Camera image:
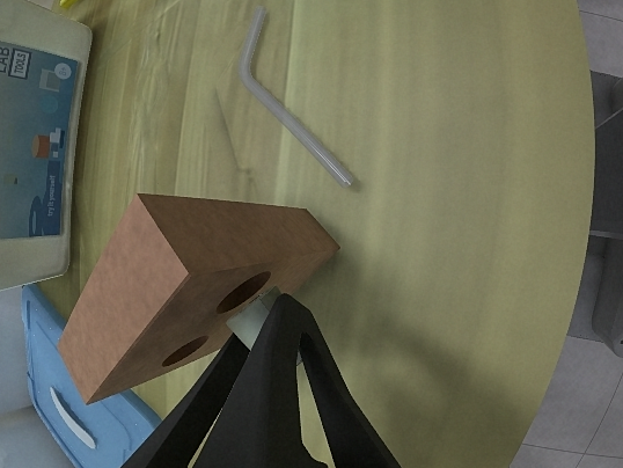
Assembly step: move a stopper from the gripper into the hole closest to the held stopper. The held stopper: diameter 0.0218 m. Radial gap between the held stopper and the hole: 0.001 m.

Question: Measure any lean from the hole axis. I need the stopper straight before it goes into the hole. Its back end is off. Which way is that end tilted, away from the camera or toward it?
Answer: Away from the camera.

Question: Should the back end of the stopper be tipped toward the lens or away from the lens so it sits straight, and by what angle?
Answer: Toward the lens, 14°

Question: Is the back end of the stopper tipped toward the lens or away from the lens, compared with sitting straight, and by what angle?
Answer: Away from the lens, 14°
